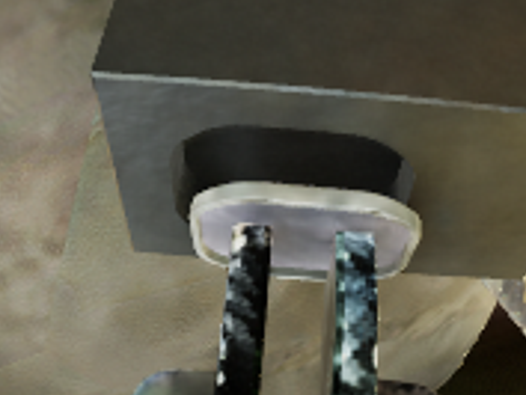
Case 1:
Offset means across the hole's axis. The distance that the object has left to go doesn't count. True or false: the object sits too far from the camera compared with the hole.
True
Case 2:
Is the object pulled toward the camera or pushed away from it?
pushed
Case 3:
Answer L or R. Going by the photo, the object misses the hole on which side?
R
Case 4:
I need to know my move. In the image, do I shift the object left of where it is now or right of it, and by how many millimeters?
Left of it, 2.9 mm
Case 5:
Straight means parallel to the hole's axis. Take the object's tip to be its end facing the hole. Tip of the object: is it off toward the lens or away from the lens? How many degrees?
Toward the lens, 8°
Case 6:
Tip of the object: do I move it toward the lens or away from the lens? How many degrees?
Away from the lens, 8°
